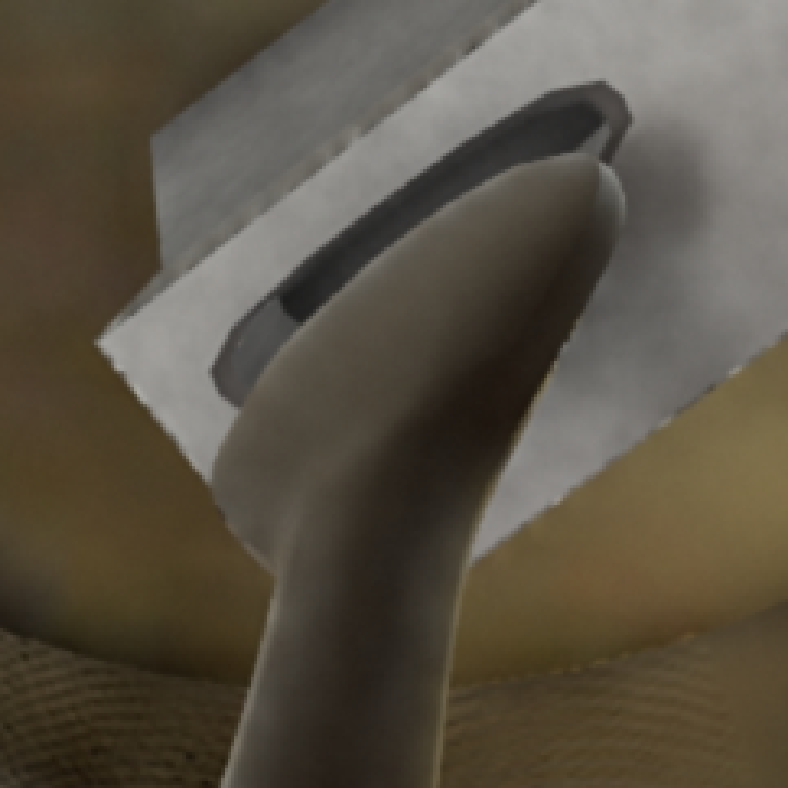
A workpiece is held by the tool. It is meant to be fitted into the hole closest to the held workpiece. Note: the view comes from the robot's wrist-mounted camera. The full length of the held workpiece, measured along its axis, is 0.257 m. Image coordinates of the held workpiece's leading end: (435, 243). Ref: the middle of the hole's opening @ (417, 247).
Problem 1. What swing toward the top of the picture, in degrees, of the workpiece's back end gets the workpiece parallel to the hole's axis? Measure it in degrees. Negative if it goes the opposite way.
3.3
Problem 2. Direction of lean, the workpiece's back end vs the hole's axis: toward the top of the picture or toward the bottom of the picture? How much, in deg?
3.3 deg down
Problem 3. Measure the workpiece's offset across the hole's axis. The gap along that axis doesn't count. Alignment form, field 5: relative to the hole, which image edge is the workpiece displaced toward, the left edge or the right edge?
Right edge
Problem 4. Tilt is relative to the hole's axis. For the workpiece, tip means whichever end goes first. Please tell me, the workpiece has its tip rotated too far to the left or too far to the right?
Too far to the left.
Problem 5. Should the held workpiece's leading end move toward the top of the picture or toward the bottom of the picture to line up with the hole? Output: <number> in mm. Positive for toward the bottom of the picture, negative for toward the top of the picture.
1
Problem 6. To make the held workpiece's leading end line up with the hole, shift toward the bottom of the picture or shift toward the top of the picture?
down
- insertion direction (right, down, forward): [0.14, -0.18, 0.97]
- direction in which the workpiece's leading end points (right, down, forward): [0.10, -0.24, 0.97]
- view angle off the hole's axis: 12.4 deg
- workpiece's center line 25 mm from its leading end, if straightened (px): (404, 303)
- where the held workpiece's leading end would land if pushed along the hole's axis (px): (440, 233)
